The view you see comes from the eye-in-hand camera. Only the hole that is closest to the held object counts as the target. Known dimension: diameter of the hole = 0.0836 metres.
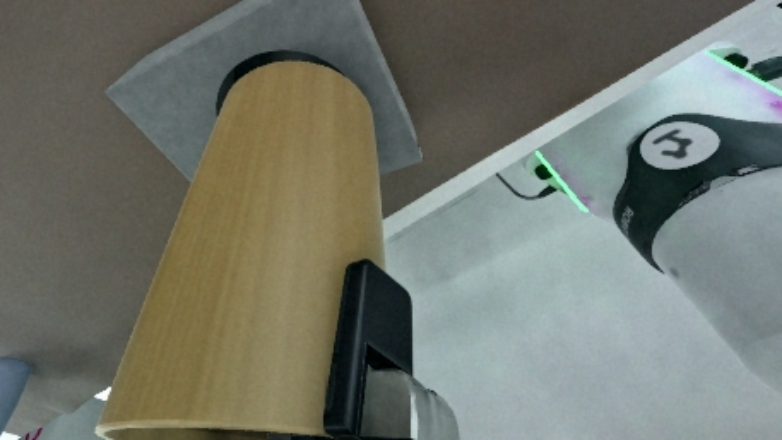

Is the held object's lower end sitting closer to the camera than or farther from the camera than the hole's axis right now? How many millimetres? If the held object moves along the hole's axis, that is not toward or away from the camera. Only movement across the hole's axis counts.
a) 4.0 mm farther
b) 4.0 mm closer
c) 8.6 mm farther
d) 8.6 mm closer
b
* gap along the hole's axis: 6.6 mm
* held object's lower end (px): (298, 123)
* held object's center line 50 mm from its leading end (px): (288, 198)
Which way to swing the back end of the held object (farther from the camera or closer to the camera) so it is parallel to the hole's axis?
closer
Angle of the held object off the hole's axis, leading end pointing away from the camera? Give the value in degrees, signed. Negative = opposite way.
-8
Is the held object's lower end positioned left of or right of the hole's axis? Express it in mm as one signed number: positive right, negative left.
5.2
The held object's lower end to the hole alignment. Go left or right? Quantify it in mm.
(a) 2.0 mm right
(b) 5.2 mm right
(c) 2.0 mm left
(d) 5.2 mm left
d
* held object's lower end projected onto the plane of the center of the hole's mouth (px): (299, 116)
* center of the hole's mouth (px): (288, 120)
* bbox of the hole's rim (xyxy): [216, 50, 363, 176]
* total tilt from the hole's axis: 8 degrees
